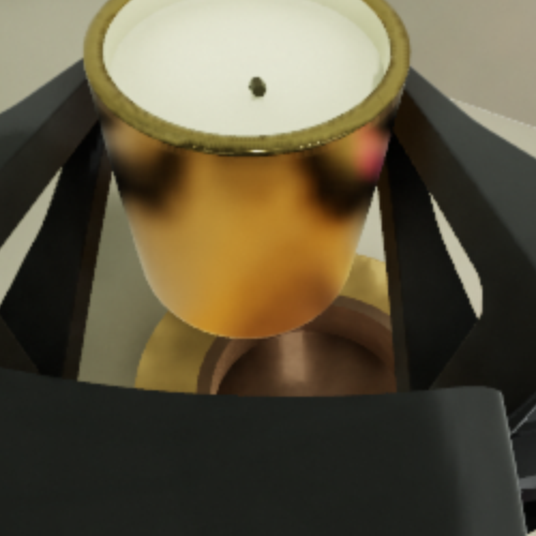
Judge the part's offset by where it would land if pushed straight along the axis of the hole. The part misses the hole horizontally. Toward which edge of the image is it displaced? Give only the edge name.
left

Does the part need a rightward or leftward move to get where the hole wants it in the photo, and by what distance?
Rightward, 20.9 mm

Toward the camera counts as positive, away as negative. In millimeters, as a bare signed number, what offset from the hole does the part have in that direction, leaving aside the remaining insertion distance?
-22.0

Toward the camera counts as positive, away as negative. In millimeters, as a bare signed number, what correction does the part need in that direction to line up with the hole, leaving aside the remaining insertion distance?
22.0

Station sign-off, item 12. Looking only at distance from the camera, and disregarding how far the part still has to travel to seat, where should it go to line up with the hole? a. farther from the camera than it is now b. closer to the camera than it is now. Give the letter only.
b
